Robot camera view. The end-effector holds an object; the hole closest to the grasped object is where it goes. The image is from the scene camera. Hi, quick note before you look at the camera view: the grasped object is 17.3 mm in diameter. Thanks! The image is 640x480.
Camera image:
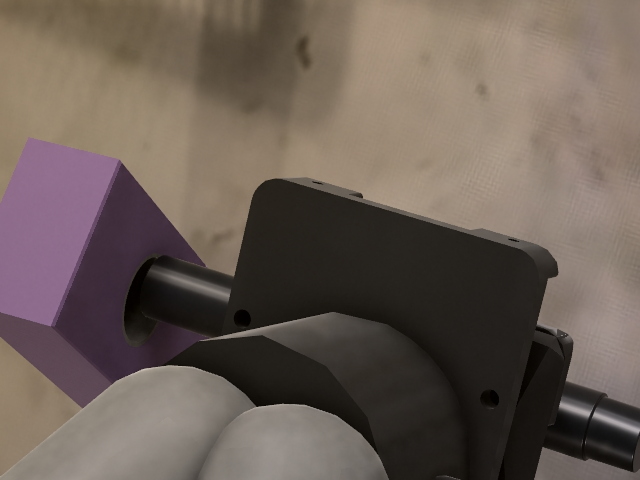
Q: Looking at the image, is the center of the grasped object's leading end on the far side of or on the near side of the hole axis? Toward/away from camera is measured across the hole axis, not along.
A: Far side
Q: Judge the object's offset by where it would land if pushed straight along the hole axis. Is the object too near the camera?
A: No
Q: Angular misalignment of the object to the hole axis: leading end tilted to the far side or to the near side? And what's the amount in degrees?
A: 1 degree to the far side
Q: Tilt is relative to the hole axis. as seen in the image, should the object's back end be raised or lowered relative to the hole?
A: it should be raised.
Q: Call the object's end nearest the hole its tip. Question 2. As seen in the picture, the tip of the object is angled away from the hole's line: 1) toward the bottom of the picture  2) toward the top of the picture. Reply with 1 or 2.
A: 2
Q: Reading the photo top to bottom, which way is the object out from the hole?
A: Toward the top
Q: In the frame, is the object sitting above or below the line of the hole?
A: Above
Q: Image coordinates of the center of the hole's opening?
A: (145, 300)
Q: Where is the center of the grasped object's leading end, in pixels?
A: (156, 286)
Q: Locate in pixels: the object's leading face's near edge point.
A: (142, 282)
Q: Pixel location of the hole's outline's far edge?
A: (163, 304)
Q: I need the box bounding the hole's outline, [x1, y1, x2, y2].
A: [124, 257, 166, 343]
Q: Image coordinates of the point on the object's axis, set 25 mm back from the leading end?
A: (238, 312)
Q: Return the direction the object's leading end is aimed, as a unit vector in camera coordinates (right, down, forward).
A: [-0.89, -0.27, 0.37]
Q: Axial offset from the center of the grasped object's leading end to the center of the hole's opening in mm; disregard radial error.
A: 0.8 mm
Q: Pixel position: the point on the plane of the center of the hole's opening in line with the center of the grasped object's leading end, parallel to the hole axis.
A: (153, 285)
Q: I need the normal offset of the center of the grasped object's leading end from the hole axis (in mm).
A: 4.9
